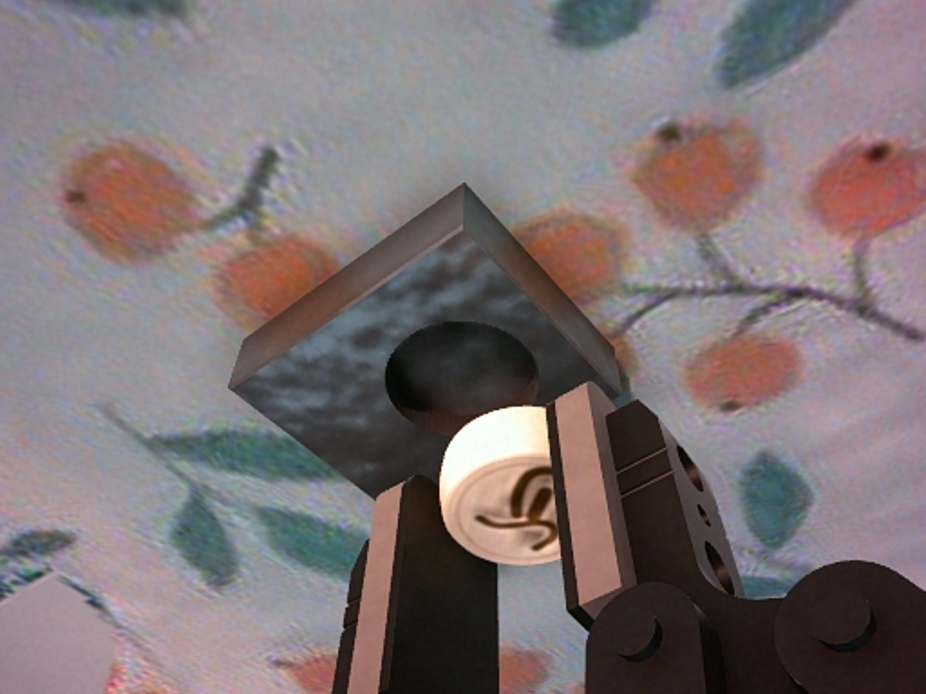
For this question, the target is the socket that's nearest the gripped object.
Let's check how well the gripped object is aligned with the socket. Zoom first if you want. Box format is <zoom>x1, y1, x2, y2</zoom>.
<zoom>280, 210, 730, 660</zoom>
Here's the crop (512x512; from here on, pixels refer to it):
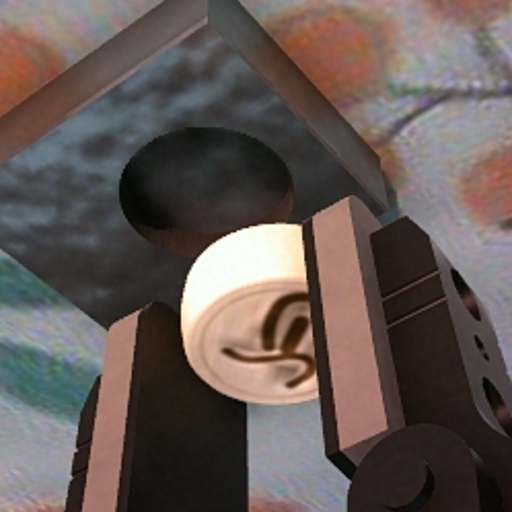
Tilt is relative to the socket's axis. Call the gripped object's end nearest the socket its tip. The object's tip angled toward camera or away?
away
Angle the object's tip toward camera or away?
toward
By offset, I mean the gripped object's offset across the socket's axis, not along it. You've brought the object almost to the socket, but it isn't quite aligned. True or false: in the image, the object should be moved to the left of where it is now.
True
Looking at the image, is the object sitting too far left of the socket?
No
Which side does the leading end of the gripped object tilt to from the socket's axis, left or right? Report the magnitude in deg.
Left, 0.9°
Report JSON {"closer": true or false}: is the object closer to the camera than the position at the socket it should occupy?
{"closer": true}
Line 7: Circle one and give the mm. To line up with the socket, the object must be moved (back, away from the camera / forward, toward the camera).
Back, away from the camera, 5 mm
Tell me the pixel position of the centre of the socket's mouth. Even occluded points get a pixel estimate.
(206, 196)
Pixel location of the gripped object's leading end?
(275, 289)
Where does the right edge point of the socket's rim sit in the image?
(294, 195)
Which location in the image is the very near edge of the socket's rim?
(203, 126)
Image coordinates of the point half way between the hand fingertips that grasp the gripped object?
(273, 340)
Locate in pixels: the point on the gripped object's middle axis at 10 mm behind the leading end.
(279, 345)
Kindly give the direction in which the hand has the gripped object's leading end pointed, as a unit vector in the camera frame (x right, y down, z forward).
[0.00, -0.60, 0.80]
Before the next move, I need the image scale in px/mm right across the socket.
6.3
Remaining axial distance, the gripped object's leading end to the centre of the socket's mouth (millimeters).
25 mm
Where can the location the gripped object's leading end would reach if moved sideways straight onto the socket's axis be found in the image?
(203, 315)
